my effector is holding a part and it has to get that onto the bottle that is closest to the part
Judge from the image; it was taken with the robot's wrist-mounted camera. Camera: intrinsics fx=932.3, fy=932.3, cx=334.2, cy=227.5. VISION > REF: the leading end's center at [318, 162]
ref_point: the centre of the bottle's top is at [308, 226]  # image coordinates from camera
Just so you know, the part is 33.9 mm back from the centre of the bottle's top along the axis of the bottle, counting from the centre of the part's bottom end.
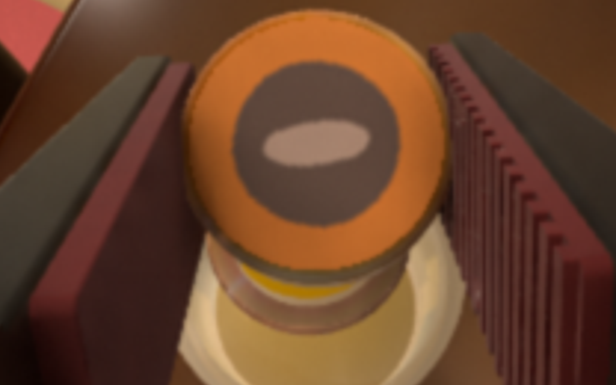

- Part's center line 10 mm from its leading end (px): [317, 148]
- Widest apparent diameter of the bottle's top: 203 px
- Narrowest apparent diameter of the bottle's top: 197 px
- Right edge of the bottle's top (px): [410, 226]
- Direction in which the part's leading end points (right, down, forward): [0.00, 0.09, 1.00]
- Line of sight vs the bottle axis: 10.3°
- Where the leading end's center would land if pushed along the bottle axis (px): [319, 212]
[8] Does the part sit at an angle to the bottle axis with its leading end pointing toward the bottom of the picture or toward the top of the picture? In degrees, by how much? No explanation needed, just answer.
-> 5.2° up
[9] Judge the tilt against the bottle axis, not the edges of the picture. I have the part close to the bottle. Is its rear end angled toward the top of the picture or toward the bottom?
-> Bottom
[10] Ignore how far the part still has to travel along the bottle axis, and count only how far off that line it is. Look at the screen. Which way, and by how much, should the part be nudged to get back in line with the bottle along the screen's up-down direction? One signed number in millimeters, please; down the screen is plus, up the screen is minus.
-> +2 mm
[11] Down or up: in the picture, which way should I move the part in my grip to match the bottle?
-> down
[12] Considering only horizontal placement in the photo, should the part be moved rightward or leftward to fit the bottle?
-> It should be moved leftward.
